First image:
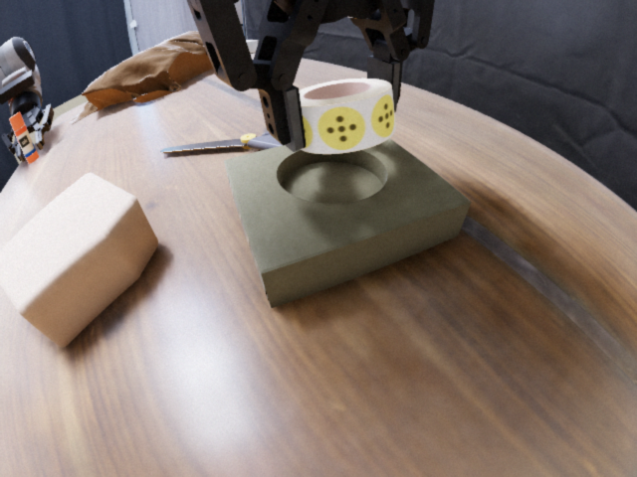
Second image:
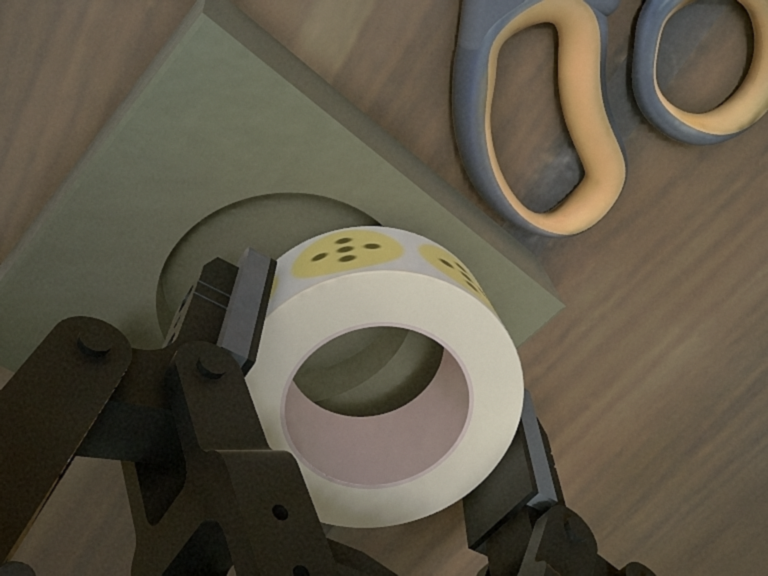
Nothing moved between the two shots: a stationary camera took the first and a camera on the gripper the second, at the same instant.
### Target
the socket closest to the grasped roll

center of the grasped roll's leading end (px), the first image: [344, 132]
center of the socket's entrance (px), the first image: [332, 169]
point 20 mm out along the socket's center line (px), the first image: [332, 139]
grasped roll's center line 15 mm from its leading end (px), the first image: [340, 109]
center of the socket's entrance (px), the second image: [289, 308]
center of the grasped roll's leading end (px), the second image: [365, 348]
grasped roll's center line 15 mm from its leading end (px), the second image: [372, 379]
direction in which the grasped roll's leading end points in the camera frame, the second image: [-0.12, -0.39, 0.91]
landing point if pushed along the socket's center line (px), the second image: [357, 306]
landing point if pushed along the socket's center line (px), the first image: [343, 157]
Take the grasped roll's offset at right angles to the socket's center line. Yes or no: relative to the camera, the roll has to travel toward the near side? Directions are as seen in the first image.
Yes
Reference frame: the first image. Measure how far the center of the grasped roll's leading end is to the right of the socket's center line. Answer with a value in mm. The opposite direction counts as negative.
7
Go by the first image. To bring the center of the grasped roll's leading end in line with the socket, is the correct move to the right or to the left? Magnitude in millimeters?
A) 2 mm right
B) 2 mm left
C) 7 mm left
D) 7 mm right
C
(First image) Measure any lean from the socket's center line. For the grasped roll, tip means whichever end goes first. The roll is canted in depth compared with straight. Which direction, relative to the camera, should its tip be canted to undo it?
Away from the camera
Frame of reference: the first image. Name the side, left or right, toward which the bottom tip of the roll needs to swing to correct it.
left
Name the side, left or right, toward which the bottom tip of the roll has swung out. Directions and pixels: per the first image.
right
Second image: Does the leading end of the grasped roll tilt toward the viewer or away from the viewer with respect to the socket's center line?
away
